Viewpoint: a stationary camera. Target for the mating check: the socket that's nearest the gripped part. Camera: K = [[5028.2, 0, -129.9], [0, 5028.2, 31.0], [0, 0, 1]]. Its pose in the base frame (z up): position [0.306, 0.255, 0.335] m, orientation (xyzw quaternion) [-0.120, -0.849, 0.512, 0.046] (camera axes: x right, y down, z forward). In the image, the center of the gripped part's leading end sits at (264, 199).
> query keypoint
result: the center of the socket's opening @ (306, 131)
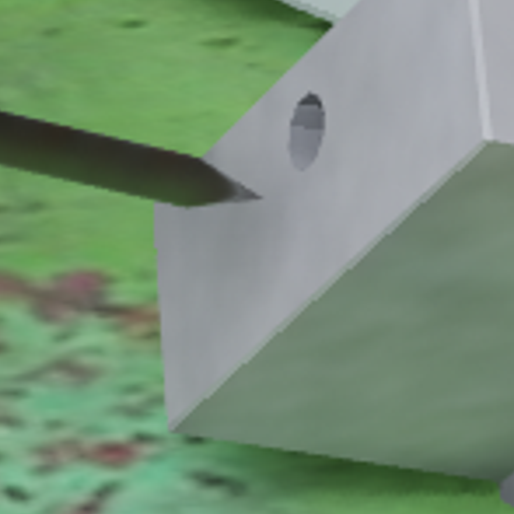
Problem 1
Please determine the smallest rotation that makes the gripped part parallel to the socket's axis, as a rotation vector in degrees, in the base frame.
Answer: [2, 5, -4]

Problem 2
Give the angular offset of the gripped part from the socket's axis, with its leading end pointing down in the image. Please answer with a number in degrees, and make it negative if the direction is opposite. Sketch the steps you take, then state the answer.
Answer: Leading end at (264, 199)
30 mm back along its center line: (33, 145)
If it were straight, that would be at (18, 157)
The difference has a component of 14.1 px up in the image
At about 9.22 px/mm, that's 14.1 / 9.22 = 1.5 mm
Its back end leans asin(1.5 / 30) = 3° that way, so its leading end points down in the image
=> 3

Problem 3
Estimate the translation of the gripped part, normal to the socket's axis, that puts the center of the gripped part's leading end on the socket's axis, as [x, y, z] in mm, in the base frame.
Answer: [-2.3, -5.2, 6.2]

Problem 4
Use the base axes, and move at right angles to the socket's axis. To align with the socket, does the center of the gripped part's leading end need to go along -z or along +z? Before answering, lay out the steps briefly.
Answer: Move down in the image ≈ -8.1 mm, along [0.32, 0.41, -0.85]
Move farther from the camera ≈ 2.1 mm, along [0.14, -0.91, -0.38]
z: -8.1 × -0.85 + 2.1 × -0.38 = 6.1 mm
=> +z

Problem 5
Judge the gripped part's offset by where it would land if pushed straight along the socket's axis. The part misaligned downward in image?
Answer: Yes

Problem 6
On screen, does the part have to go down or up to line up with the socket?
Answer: Up

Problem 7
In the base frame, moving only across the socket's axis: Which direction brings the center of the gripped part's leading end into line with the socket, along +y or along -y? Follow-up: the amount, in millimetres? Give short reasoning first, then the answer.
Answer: Move down in the image ≈ -8.1 mm, along [0.32, 0.41, -0.85]
Move farther from the camera ≈ 2.1 mm, along [0.14, -0.91, -0.38]
y: -8.1 × 0.41 + 2.1 × -0.91 = -5.2 mm
=> 5.2 mm -y

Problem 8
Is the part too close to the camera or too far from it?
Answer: Too close

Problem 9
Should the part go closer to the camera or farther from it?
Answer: Farther

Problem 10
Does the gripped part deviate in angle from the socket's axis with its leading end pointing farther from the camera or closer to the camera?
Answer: Farther

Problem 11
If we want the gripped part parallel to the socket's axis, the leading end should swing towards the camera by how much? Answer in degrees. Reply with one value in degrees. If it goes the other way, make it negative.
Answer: 6
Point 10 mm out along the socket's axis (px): (226, 117)
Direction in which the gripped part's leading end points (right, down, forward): [0.87, 0.21, 0.45]
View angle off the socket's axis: 64°
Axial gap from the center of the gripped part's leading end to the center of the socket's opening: 4.7 mm
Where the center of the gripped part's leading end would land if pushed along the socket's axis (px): (302, 205)
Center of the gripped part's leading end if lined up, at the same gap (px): (269, 125)
